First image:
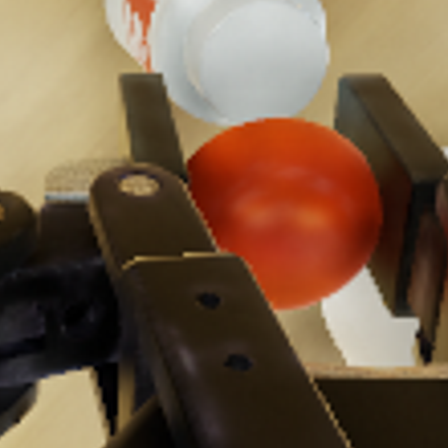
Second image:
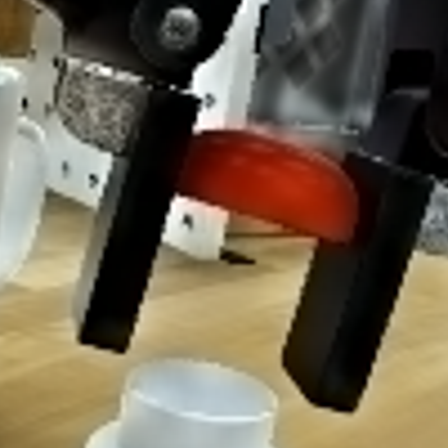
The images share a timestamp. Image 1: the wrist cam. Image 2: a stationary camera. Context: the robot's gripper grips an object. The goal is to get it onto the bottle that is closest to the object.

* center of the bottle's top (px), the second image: [203, 386]
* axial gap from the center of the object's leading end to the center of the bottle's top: 0.0224 m
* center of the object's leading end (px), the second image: [253, 217]
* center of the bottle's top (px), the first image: [265, 66]
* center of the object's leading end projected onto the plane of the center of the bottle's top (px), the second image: [228, 357]
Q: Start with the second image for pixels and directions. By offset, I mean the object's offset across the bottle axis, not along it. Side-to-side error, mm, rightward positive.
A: 2.9 mm
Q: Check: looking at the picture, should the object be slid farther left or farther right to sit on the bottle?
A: Farther left
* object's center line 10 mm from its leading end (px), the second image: [272, 153]
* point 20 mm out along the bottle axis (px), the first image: [311, 109]
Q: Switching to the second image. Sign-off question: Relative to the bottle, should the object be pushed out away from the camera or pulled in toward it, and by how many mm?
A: In toward the camera, 14.5 mm
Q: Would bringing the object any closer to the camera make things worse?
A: No
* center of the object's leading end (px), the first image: [270, 203]
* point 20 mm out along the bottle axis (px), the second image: [227, 250]
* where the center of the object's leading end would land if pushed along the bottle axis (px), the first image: [224, 144]
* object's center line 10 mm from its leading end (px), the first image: [283, 244]
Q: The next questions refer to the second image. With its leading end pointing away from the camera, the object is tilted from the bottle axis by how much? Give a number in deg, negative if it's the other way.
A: -10
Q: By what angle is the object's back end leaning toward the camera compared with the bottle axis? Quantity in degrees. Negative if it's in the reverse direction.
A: -10
